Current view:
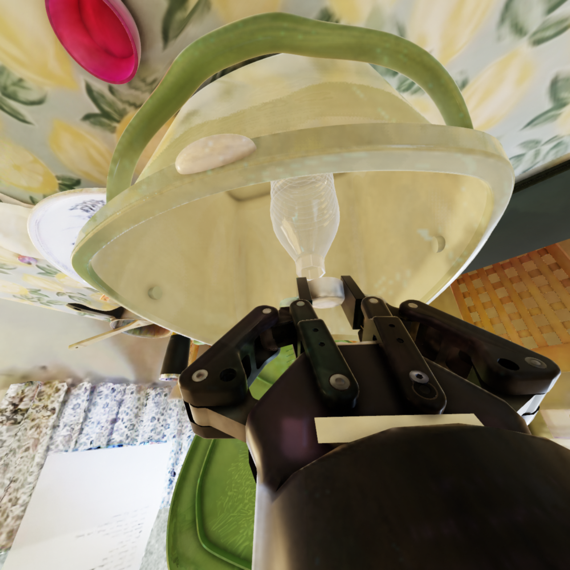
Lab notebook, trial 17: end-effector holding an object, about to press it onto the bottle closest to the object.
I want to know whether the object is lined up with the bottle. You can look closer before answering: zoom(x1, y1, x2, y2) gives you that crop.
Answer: zoom(270, 230, 370, 330)
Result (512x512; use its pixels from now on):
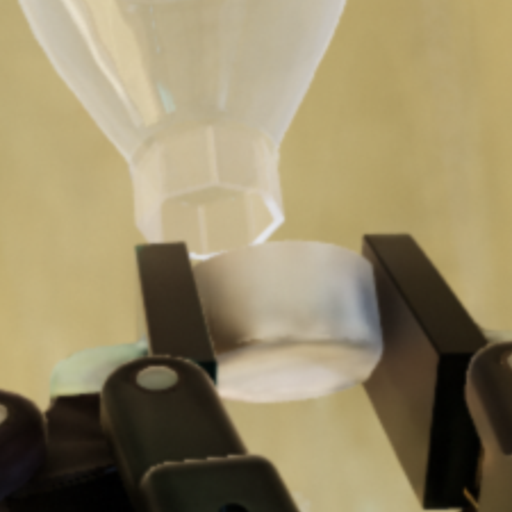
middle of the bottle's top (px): (209, 222)
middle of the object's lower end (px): (273, 279)
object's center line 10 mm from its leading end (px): (280, 345)
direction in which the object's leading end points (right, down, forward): [-0.03, -0.92, 0.40]
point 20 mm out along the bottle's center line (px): (220, 336)
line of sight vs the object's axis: 67.1°
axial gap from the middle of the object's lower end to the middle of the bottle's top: 16.6 mm
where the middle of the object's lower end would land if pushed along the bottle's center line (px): (261, 182)
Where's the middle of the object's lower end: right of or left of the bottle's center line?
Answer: right
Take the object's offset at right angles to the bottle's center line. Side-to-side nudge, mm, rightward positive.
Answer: -8.4 mm
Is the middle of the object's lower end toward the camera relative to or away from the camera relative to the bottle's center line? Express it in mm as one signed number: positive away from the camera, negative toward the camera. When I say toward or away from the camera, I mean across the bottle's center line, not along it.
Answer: -9.4
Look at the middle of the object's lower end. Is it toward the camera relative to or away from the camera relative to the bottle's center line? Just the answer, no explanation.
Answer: toward
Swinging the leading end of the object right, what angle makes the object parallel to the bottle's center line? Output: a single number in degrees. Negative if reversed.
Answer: -0.8
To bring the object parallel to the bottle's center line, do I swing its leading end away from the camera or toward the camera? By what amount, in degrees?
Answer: away, 6.0°
